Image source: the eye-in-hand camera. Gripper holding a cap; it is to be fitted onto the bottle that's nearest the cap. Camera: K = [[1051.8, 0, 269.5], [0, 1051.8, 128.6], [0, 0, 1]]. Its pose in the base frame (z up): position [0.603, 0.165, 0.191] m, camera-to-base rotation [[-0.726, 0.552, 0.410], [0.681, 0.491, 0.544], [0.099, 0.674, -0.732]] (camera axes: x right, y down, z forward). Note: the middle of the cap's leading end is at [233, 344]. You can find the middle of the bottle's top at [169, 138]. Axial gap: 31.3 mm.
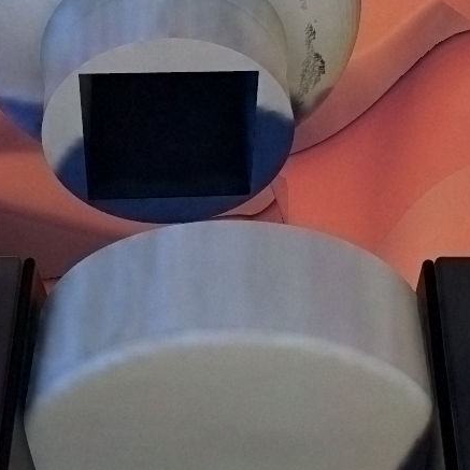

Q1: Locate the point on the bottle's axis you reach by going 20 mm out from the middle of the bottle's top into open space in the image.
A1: [174, 263]
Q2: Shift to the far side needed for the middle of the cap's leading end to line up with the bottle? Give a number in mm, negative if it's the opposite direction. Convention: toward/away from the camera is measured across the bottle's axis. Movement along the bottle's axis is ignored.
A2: 0
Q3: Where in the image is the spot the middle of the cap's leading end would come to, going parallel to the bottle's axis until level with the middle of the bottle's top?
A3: [215, 136]
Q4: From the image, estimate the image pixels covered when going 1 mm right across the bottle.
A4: 8.1
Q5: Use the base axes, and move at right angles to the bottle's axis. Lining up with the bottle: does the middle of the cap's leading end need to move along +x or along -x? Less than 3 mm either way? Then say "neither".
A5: +x
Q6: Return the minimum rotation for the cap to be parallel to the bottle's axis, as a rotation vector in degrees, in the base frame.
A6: [-2, -5, 0]
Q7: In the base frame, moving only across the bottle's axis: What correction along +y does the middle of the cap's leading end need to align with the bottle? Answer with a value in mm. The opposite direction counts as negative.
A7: -4
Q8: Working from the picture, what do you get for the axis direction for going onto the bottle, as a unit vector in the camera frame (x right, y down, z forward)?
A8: [-0.10, -0.67, 0.73]
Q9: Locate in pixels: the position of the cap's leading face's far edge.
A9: [237, 440]
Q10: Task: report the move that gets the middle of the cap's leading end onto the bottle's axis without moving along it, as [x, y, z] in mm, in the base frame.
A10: [4.0, -4.0, 0.0]
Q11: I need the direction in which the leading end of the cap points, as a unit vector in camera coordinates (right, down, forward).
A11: [-0.01, -0.71, 0.71]
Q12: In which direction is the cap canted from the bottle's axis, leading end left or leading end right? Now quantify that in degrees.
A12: Right, 5°
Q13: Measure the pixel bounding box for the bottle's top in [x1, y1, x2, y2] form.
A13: [42, 39, 293, 223]
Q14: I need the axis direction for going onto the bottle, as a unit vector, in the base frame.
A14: [0.00, 0.00, -1.00]
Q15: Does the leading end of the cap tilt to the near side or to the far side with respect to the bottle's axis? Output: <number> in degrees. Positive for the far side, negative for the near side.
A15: -2
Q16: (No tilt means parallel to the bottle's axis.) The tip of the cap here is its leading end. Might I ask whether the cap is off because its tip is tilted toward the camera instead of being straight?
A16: Yes
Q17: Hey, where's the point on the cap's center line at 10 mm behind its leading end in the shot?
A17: [232, 434]
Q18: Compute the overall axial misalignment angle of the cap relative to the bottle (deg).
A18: 5°
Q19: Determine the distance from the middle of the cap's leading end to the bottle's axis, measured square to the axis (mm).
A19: 6 mm
